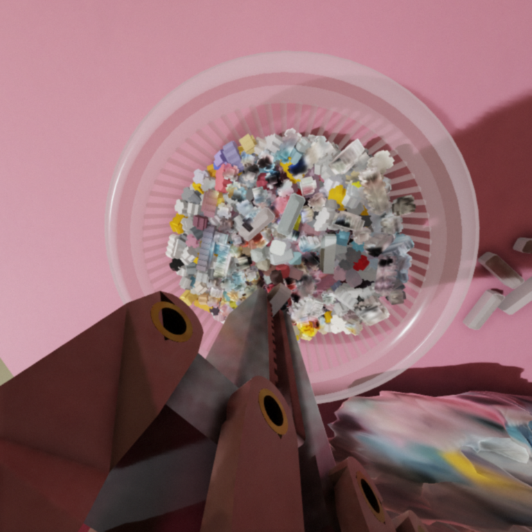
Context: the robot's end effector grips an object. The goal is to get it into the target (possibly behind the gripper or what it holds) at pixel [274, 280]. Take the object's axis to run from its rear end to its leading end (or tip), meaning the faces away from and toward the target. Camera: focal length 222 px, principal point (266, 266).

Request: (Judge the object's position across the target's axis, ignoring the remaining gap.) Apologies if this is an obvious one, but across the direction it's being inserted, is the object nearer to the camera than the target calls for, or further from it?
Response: further
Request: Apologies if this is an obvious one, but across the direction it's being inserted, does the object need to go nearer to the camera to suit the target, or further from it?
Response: nearer
